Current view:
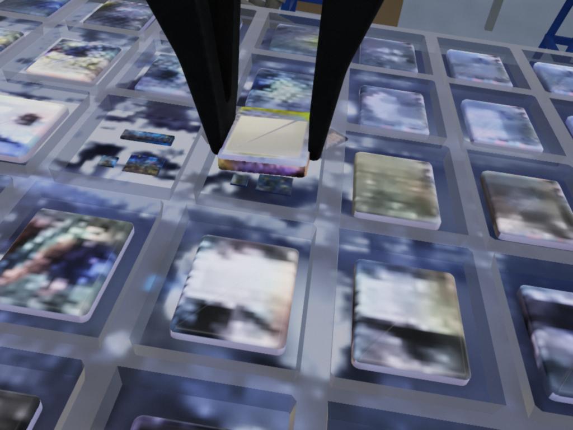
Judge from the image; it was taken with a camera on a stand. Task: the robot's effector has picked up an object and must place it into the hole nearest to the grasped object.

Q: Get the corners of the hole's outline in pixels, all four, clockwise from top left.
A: [226, 112], [328, 127], [318, 211], [191, 191]
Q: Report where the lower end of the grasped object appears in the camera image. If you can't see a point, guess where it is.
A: [270, 147]
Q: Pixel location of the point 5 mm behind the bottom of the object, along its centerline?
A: [270, 133]
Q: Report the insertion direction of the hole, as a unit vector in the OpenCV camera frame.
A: [-0.10, 0.76, 0.65]
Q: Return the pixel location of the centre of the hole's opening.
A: [267, 156]
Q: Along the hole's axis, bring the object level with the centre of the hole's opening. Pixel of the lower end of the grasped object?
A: [269, 155]
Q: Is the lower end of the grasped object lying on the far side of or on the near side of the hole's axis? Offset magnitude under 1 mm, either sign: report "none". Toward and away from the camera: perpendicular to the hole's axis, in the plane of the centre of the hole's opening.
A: none
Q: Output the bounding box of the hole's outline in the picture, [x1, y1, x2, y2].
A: [191, 112, 328, 211]
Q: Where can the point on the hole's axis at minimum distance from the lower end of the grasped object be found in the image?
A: [268, 148]
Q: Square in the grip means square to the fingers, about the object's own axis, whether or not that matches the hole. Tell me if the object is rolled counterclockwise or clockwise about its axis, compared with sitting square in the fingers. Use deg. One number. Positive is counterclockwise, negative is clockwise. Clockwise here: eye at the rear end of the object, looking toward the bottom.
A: 0
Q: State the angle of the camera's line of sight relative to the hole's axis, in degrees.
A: 56°
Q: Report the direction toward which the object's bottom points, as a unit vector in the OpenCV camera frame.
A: [-0.02, 0.78, 0.62]
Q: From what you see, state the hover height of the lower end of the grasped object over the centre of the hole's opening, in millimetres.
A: 3 mm
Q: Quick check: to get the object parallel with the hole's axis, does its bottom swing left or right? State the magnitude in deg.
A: Left, 4°
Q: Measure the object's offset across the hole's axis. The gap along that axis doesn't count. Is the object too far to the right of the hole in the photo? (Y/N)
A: Y
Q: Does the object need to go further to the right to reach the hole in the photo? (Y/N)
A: N
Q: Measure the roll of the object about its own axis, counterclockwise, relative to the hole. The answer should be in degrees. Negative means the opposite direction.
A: -1
